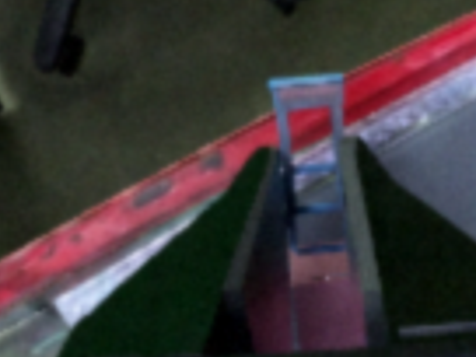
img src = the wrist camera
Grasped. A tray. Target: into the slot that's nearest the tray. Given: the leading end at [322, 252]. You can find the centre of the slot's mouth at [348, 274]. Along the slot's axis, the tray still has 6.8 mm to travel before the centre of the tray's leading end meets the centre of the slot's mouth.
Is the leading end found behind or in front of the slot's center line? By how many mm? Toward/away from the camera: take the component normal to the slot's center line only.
Hard to tell from this view: somewhere between 14.0 mm in front and 1.0 mm in front. A closer look or another angle would help.
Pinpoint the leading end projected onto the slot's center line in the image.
[346, 247]
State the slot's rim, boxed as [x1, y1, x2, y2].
[316, 269, 380, 278]
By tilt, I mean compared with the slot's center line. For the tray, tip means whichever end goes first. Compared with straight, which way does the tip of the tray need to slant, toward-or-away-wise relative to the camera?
Toward the camera
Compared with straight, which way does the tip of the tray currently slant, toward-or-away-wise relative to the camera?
Away from the camera
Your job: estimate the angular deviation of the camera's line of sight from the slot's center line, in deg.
74°
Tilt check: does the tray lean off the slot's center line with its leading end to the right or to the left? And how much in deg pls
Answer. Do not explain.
0°
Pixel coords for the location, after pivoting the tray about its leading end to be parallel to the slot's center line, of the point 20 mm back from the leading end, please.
[314, 169]
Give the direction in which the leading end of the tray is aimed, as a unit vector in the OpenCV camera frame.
[0.07, 0.94, 0.33]
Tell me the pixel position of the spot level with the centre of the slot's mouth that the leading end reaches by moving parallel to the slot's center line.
[324, 280]
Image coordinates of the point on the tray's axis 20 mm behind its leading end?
[314, 172]
